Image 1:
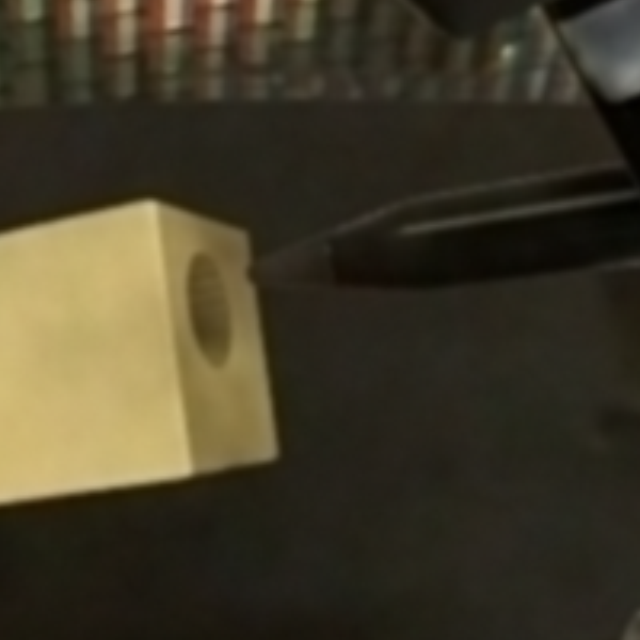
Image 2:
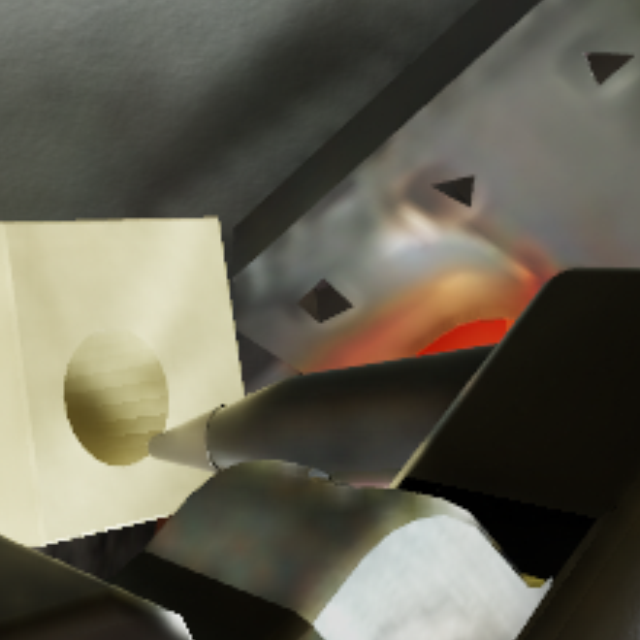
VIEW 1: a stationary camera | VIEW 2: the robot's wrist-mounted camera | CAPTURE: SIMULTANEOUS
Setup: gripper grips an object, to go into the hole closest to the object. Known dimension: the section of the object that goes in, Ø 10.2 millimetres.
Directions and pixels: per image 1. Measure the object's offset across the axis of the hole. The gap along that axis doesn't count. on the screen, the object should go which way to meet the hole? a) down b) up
a
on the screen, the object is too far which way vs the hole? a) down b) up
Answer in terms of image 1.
b
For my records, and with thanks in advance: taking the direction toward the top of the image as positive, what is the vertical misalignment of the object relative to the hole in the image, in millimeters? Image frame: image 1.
+3 mm
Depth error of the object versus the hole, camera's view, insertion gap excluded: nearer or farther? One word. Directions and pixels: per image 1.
nearer
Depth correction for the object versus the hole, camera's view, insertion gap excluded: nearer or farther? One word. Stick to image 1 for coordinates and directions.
farther
